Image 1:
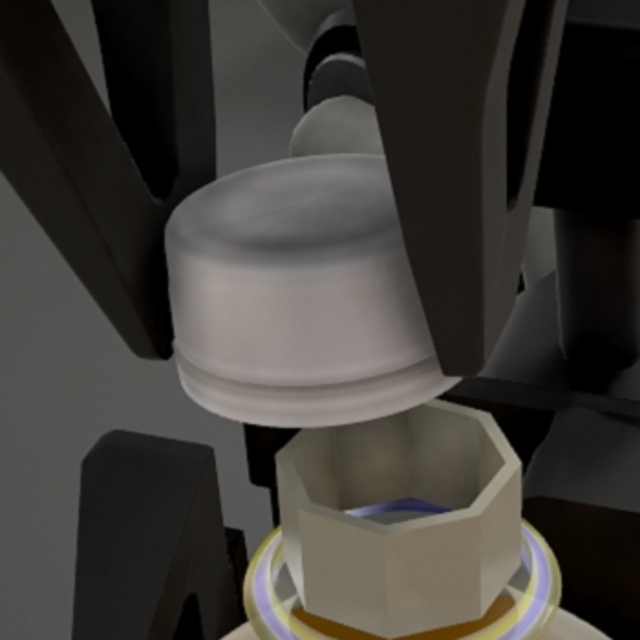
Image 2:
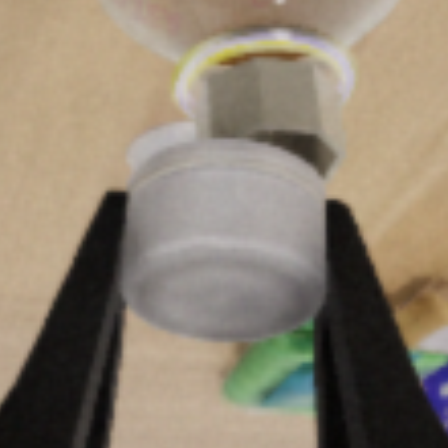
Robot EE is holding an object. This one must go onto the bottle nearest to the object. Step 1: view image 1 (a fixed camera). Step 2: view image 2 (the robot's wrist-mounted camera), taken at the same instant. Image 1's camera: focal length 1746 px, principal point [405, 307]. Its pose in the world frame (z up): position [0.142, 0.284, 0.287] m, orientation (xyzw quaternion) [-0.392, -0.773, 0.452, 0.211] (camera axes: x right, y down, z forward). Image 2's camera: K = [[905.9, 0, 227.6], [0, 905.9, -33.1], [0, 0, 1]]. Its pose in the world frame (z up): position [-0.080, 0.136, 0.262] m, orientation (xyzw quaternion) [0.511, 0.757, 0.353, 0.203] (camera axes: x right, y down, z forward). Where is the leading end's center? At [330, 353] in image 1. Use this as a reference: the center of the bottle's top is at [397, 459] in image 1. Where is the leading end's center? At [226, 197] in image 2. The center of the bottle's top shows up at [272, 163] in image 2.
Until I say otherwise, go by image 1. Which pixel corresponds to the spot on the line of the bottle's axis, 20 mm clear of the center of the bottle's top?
[390, 280]

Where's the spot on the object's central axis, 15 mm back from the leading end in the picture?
[313, 212]

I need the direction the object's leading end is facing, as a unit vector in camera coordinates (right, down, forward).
[0.09, 0.90, 0.42]

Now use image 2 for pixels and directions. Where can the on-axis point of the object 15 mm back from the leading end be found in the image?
[222, 293]

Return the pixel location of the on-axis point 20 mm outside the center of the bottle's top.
[284, 286]

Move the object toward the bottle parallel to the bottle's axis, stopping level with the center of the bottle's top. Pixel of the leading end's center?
[223, 149]

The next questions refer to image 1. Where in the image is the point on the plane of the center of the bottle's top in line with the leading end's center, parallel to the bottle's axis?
[334, 422]

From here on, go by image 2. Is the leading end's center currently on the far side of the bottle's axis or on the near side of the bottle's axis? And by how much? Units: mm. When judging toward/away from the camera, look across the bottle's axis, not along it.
near side, 5 mm

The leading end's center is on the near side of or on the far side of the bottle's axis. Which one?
near side

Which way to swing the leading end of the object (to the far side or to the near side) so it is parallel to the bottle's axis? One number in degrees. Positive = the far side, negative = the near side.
-5

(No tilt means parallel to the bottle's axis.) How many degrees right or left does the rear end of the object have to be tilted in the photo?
4° right.

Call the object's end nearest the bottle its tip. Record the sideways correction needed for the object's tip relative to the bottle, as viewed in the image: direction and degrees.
Left, 4°
